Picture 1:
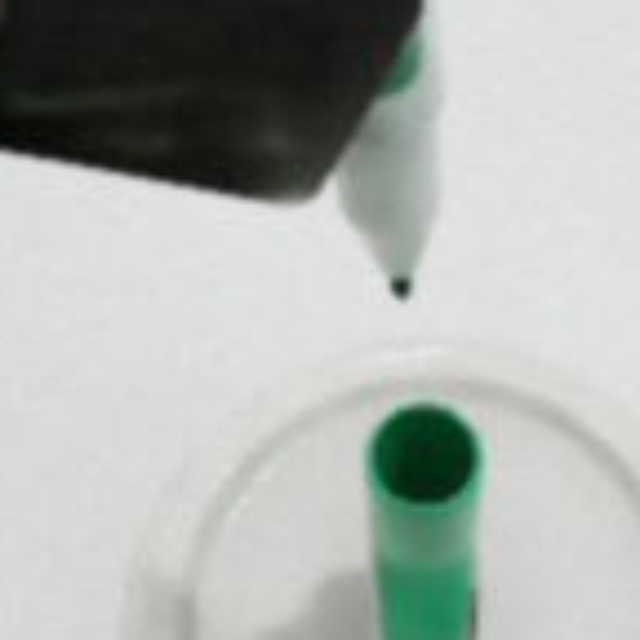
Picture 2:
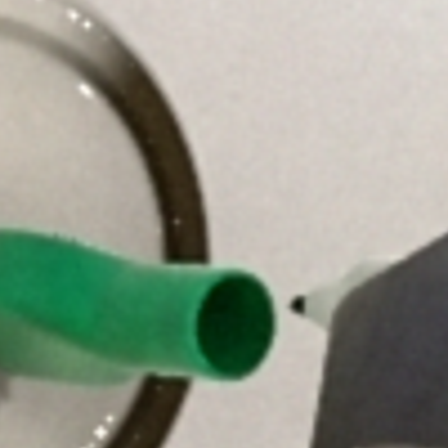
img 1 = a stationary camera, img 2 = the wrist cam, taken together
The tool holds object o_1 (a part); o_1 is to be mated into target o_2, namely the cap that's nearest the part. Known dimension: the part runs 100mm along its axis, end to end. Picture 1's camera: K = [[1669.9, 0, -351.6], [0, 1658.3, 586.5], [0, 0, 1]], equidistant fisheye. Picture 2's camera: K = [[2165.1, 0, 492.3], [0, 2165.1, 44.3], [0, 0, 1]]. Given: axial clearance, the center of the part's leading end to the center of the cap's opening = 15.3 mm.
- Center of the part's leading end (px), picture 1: (403, 302)
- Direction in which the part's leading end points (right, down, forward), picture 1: [0.42, 0.45, 0.79]
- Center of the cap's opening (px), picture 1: (424, 455)
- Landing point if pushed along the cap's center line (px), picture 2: (183, 297)

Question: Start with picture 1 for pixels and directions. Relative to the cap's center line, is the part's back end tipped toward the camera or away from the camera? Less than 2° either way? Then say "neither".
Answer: Away

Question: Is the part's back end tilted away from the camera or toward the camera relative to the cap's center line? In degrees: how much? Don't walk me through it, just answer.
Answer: Away, 7°

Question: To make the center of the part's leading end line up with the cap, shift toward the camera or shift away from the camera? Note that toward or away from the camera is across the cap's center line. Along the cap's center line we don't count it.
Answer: Toward

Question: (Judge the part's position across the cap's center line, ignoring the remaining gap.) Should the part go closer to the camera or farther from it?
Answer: Closer
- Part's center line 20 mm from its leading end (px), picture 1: (383, 137)
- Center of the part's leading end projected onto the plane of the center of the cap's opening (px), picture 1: (406, 386)

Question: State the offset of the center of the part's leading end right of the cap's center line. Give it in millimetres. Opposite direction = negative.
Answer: -1.6

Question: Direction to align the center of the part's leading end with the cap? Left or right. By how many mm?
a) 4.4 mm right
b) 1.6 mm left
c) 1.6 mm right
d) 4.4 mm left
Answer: c
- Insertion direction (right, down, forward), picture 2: [-0.70, 0.04, 0.71]
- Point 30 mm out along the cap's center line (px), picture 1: (422, 283)
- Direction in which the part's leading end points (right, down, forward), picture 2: [-0.61, 0.09, 0.79]
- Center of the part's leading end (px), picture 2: (287, 305)
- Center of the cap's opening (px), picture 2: (235, 325)
